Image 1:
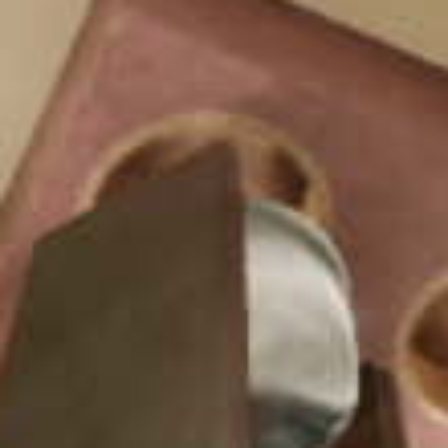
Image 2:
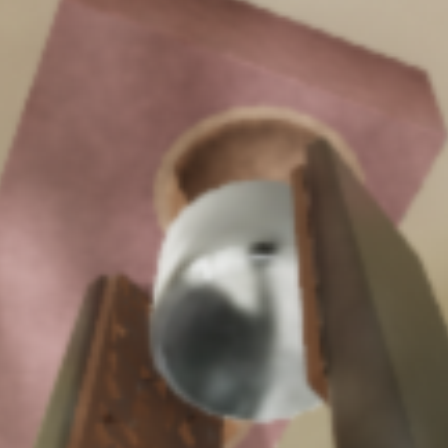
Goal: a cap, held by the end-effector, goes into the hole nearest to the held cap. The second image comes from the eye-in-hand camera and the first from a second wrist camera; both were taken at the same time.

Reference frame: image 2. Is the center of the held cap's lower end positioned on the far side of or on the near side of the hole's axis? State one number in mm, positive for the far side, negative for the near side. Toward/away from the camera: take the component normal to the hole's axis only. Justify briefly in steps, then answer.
Image 2: leading end at [259, 265], hole at [261, 198]
Image 1: leading end at [227, 297], hole at [203, 227]
Let g be the gap along the axis, d the offset away from image 2's camera, and s the offset to the right in image 2
s ≈ -0.2 mm
In image 2 it looks 10.3 mm out along the axis: 0.53 g + 0.85 d = 10.3
In image 1 it looks 2.2 mm across the axis (right is positive): 0.99 d + 0.14 s = 2.2
Solving: g = 15.8 mm, d = 2.3 mm
So: 2.3

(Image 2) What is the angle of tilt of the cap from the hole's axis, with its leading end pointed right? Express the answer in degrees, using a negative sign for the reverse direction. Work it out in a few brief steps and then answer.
Leading end at [259, 265]
20 mm back along its center line: [261, 345]
If it were straight, that would be at [259, 352]
The difference has a component of 1.7 px right
At about 7.47 px/mm, that's 1.7 / 7.47 = 0.2 mm
Its rear end leans asin(0.2 / 20) = 1° that way, so its leading end points left
So: -1

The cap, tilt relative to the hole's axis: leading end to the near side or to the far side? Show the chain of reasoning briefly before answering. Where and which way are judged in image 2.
Leading end at [259, 265]
20 mm back along its center line: [261, 345]
If it were straight, that would be at [259, 352]
The difference has a component of 7.1 px to the near side
At about 5.66 px/mm, that's 7.1 / 5.66 = 1.3 mm
Its rear end leans asin(1.3 / 20) = 4° that way, so its leading end points to the far side
So: far side

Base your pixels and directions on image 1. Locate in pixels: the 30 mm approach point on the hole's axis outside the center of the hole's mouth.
[216, 367]

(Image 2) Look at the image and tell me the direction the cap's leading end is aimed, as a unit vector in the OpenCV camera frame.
[-0.12, -0.43, 0.89]

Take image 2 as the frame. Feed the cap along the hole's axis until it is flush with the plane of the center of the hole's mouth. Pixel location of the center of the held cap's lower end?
[260, 210]

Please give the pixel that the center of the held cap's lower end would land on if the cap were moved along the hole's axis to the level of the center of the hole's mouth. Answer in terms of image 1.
[220, 228]
